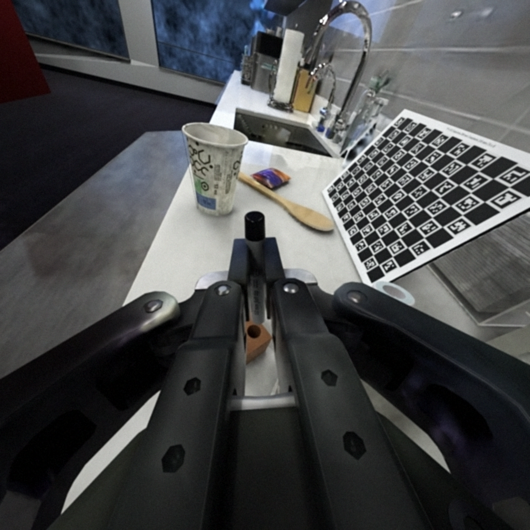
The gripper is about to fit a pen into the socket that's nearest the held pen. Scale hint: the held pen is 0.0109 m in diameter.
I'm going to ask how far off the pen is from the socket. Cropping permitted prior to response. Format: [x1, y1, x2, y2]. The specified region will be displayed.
[210, 280, 310, 380]
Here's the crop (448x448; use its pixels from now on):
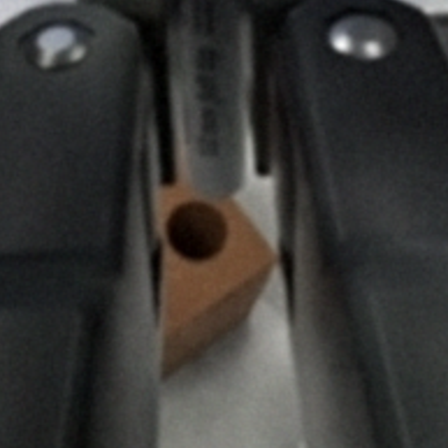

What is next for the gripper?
Tilt the pen's top 10° to the right and 3° away from the viewer, pivoting on its leading end. Shift the pen 4.3 mm away from the viewer. Then guide it straight in.
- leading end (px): (215, 169)
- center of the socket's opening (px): (196, 230)
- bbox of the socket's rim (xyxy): [165, 200, 228, 261]
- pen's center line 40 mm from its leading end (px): (210, 24)
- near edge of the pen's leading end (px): (205, 199)
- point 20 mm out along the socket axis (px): (214, 181)
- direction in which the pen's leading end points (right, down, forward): [-0.01, 0.69, 0.72]
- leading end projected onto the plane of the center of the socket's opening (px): (187, 249)
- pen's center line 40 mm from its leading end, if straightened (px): (266, 26)
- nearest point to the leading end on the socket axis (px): (225, 149)
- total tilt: 11°
